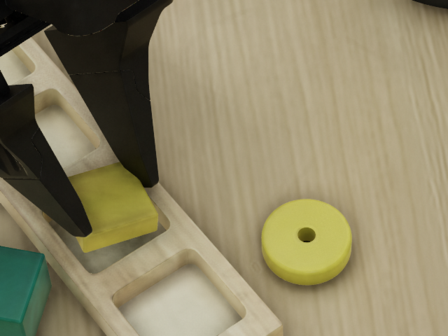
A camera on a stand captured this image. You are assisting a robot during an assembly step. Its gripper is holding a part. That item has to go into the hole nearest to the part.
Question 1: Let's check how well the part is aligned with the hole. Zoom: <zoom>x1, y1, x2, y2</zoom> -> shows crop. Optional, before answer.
<zoom>0, 100, 230, 330</zoom>
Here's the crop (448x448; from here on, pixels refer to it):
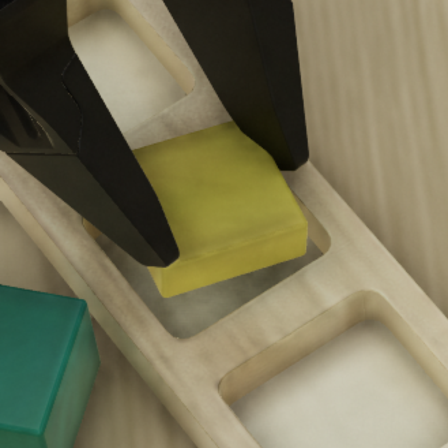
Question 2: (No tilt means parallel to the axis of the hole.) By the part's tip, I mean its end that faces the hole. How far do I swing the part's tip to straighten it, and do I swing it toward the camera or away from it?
5°, away from the camera
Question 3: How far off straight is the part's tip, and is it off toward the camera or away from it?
5°, toward the camera
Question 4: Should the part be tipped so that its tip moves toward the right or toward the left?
Its tip should move toward the right.
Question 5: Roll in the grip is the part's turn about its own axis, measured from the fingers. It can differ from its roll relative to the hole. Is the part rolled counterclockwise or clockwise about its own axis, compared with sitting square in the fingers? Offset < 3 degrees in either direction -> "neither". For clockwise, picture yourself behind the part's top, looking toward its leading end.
clockwise
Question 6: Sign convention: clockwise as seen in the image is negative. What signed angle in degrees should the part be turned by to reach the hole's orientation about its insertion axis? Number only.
12
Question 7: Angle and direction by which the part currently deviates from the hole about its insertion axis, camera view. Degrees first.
12° clockwise
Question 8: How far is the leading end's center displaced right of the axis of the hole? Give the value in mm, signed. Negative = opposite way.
0.4
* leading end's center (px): x=206, y=222
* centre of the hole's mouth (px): x=206, y=230
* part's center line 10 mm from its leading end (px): x=207, y=191
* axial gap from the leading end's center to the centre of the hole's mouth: 3.6 mm
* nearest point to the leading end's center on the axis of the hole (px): x=204, y=220
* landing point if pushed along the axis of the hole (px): x=208, y=232
